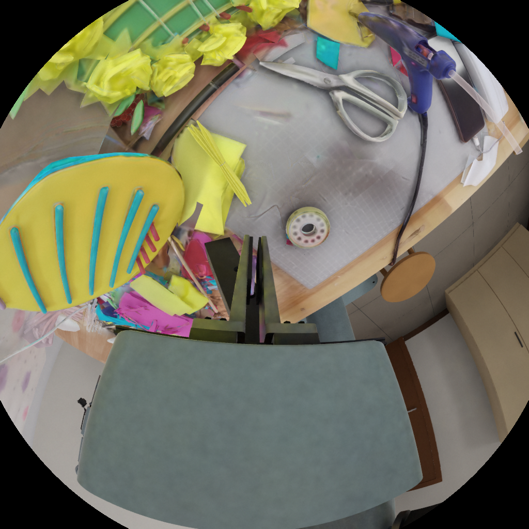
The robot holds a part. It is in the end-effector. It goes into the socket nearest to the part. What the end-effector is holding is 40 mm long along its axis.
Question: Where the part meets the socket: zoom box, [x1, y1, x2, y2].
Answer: [200, 230, 300, 330]
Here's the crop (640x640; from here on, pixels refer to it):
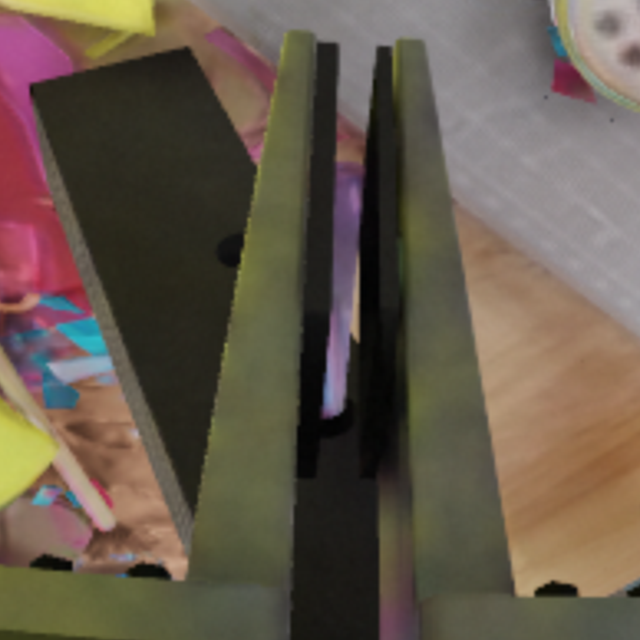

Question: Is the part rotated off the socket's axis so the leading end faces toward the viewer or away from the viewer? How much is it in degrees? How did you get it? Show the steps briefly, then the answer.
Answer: Leading end at (324, 408)
30 mm back along its center line: (338, 234)
If it were straight, that would be at (319, 263)
The difference has a component of 33.7 px away from the viewer
At about 4.81 px/mm, that's 33.7 / 4.81 = 7.0 mm
Its back end leans asin(7.0 / 30) = 13° that way, so its leading end points toward the viewer
Final answer: 13 deg toward

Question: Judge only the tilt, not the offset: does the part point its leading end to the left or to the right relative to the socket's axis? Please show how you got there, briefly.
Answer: Leading end at (324, 408)
30 mm back along its center line: (338, 234)
If it were straight, that would be at (319, 263)
The difference has a component of 20.2 px to the right
At about 7.19 px/mm, that's 20.2 / 7.19 = 2.8 mm
Its back end leans asin(2.8 / 30) = 5° that way, so its leading end points to the left
Final answer: left

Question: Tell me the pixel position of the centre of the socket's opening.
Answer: (327, 415)

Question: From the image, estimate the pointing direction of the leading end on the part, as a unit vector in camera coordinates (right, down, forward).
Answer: [-0.10, 0.89, 0.45]

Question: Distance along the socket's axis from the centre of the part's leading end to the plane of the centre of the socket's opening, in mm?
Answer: 3.4 mm

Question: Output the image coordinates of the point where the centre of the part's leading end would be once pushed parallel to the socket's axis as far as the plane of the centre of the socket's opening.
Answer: (325, 422)

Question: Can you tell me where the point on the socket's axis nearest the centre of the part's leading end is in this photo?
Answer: (327, 400)
